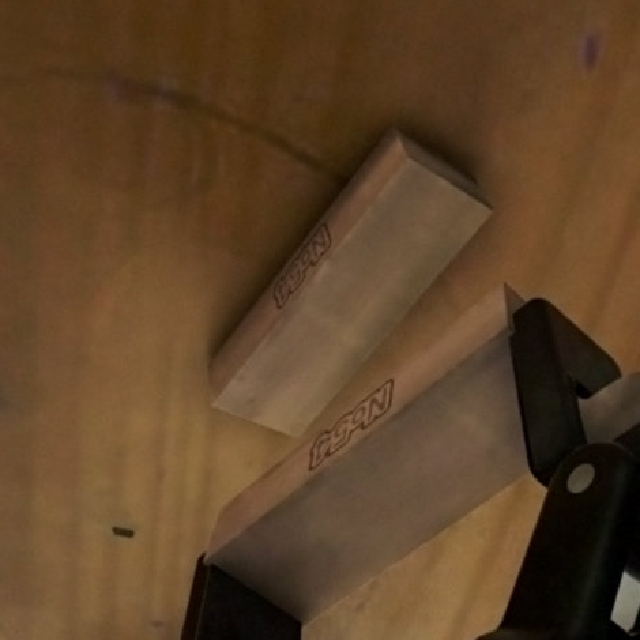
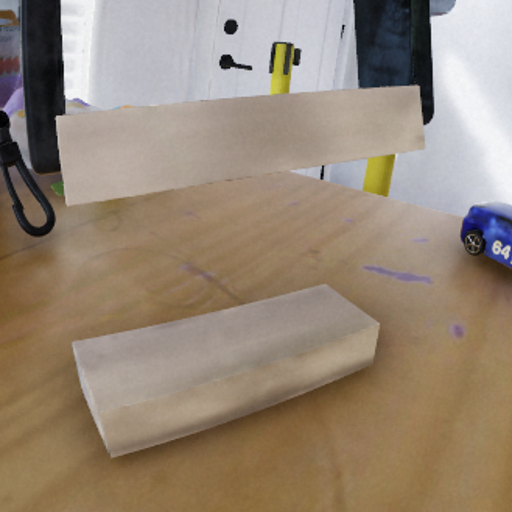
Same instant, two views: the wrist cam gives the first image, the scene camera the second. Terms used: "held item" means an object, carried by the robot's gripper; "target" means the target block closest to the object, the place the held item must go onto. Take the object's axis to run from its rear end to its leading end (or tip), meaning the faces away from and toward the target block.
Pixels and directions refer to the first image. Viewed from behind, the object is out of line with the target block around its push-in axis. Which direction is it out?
Clockwise
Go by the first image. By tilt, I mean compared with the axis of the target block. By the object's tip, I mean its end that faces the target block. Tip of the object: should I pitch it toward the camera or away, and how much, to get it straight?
Toward, 10.3°
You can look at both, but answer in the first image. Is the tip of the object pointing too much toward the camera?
No
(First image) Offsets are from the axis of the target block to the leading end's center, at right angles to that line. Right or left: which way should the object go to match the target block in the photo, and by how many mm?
Left, 2 mm
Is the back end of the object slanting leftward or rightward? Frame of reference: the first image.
It slants leftward.
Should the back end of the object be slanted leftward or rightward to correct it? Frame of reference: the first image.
It should be slanted rightward.
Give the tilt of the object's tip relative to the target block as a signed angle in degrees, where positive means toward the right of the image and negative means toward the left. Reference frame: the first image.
+14.1°
